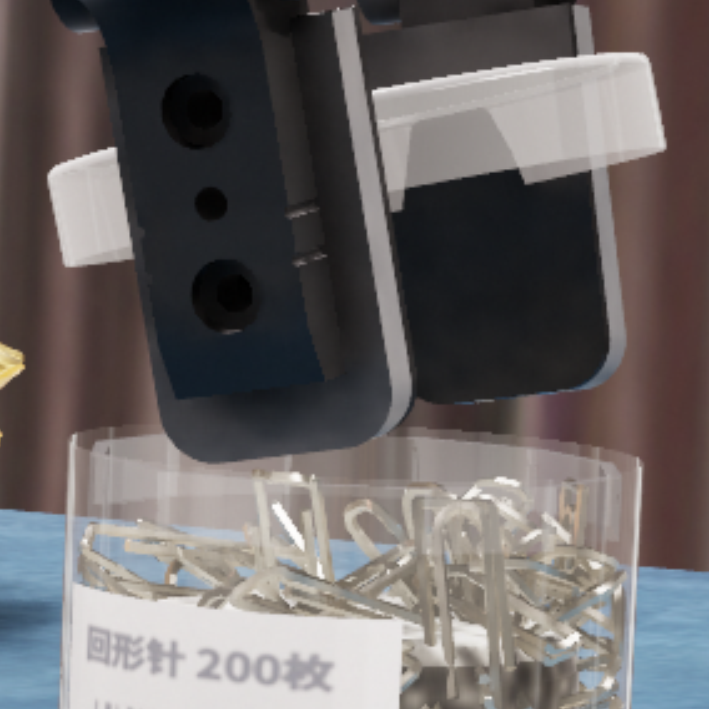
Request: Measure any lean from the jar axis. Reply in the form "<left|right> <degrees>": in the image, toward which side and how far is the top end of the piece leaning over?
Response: left 13.5
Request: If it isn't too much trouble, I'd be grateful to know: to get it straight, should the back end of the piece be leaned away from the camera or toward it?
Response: Toward
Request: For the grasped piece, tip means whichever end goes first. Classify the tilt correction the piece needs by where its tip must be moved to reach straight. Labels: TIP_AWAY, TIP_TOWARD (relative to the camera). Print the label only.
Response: TIP_AWAY
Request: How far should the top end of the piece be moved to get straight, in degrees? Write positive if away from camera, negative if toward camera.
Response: -4.8°
